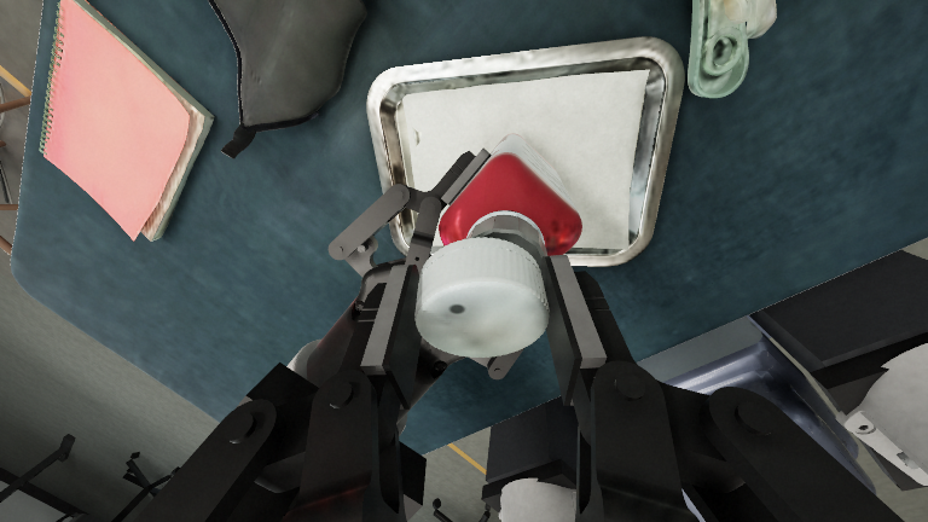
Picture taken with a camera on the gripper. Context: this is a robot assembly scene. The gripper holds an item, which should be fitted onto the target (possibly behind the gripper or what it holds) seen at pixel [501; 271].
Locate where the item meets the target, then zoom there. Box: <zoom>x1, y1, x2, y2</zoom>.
<zoom>360, 170, 570, 380</zoom>
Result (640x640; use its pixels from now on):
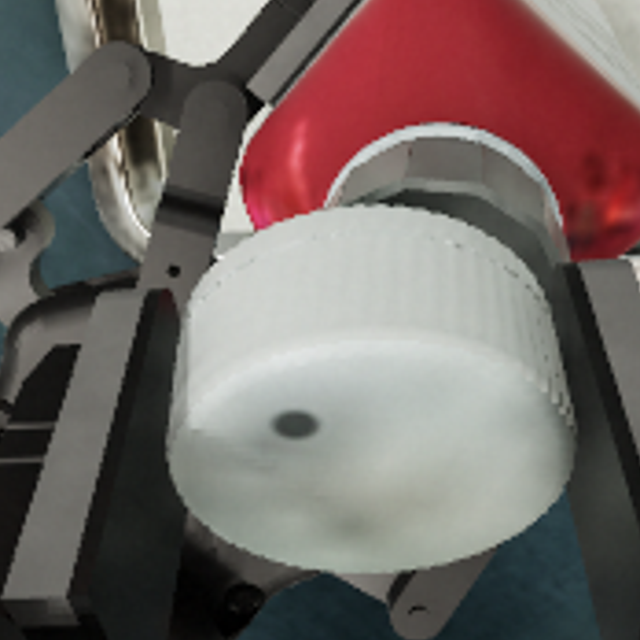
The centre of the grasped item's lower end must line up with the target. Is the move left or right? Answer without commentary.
Right
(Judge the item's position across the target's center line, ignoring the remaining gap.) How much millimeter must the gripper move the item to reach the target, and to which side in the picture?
6.8 mm to the right
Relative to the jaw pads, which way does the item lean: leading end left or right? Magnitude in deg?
Left, 1°
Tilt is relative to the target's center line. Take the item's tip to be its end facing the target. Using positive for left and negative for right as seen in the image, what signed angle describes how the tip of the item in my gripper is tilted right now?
12°
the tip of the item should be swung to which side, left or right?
right
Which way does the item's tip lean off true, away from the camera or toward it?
Toward
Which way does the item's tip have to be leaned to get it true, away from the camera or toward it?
Away
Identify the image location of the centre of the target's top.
(430, 309)
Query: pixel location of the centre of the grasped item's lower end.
(364, 343)
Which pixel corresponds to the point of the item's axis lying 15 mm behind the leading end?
(370, 455)
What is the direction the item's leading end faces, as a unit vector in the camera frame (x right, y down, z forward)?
[0.00, -0.70, 0.72]
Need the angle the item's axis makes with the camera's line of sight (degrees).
48°
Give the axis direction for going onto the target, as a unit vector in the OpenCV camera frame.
[0.18, -0.45, 0.87]
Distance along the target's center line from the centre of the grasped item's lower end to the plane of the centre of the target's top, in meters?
0.0138 m
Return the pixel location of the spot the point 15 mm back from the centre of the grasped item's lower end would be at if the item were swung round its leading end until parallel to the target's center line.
(344, 421)
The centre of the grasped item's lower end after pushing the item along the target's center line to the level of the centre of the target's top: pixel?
(379, 286)
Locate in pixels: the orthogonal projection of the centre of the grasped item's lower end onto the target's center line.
(421, 368)
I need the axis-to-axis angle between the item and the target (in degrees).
20°
